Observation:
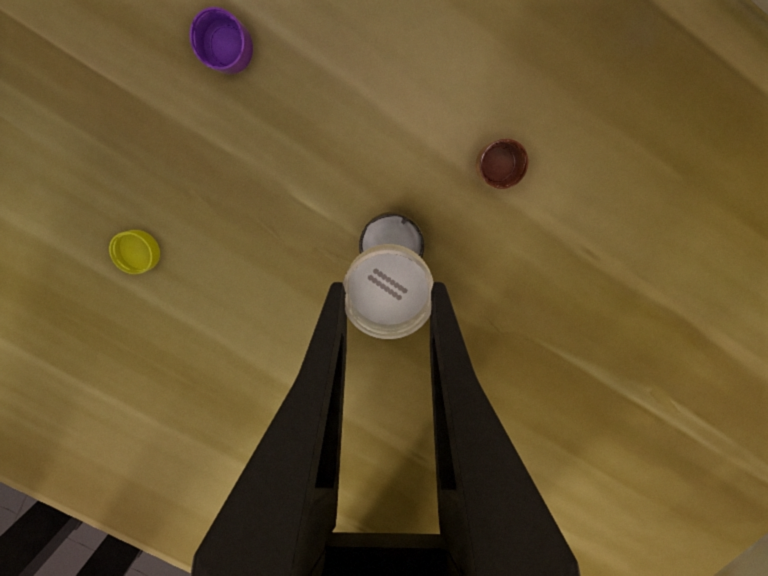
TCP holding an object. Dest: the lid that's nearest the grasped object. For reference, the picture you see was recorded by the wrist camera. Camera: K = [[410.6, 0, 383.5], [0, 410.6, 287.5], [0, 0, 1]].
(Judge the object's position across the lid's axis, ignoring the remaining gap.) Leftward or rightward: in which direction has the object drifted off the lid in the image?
Rightward
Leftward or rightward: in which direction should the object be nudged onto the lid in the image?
Leftward
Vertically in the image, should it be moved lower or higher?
Lower
